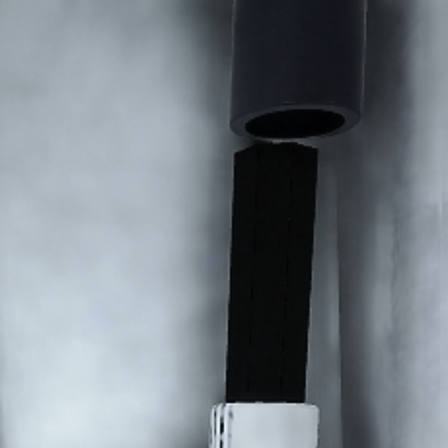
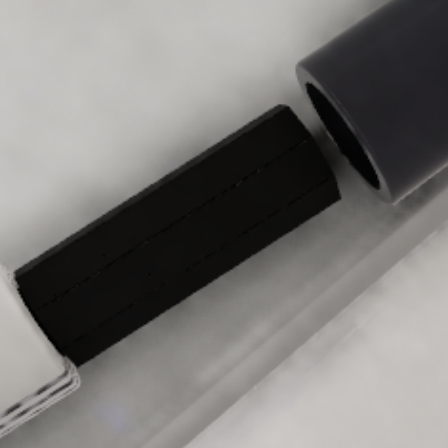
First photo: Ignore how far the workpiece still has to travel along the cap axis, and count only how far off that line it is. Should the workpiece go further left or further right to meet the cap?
right

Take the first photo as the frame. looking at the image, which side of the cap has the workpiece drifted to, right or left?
left

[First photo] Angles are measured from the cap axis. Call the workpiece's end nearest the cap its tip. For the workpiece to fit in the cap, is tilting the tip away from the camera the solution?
No

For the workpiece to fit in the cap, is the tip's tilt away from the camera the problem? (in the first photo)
Yes

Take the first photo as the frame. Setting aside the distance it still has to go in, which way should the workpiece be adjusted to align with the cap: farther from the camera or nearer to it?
Nearer

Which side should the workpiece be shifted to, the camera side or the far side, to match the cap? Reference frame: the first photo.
The camera side, 2.6 mm.

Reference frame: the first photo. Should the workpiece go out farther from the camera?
No
